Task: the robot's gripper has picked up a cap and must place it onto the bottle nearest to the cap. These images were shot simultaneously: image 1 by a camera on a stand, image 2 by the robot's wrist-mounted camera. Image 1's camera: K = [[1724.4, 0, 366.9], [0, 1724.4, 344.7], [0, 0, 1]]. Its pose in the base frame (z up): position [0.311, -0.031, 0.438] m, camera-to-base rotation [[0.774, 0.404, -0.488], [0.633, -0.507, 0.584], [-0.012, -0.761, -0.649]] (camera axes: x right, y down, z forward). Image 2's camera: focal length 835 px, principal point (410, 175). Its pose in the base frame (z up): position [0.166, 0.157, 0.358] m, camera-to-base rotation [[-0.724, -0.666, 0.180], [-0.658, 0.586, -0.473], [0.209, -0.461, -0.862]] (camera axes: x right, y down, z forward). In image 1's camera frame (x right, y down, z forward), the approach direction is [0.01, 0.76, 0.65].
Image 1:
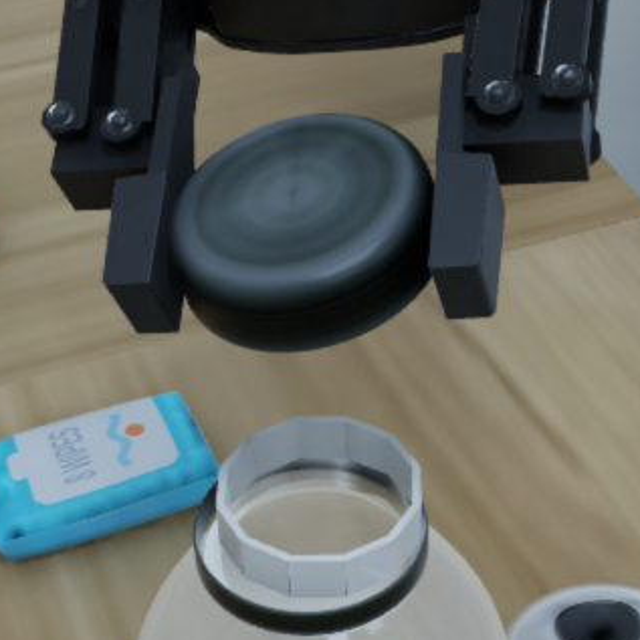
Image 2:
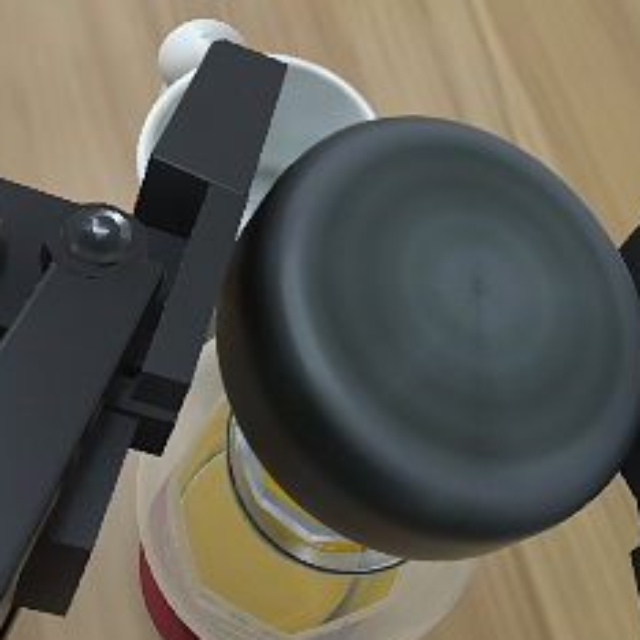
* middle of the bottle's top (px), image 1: (318, 485)
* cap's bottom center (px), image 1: (314, 254)
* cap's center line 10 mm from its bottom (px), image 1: (297, 207)
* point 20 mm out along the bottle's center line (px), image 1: (314, 398)
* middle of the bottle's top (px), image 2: (356, 413)
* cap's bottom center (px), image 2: (417, 339)
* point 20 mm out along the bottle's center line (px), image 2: (379, 380)
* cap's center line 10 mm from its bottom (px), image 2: (464, 300)
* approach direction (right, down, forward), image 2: [-0.21, 0.46, 0.86]
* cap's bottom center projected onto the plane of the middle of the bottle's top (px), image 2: (349, 431)
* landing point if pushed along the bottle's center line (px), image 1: (323, 474)
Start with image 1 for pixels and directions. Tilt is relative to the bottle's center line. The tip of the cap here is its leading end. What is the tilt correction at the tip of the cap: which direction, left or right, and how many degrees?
Left, 13°
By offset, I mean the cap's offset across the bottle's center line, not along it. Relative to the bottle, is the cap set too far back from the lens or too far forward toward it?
Too far back from the lens, 2.7 mm.
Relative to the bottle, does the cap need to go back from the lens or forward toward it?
Forward toward the lens, 2.7 mm.
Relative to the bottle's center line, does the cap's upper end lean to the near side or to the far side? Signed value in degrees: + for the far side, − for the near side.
-5
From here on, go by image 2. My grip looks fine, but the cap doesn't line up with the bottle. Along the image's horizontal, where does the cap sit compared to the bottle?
To the left of it.
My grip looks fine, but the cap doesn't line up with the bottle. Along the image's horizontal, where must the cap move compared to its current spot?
To the right of it.
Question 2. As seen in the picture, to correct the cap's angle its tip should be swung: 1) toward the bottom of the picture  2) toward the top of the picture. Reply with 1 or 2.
2
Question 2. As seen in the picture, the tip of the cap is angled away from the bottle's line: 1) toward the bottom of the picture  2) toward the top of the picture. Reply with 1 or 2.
1
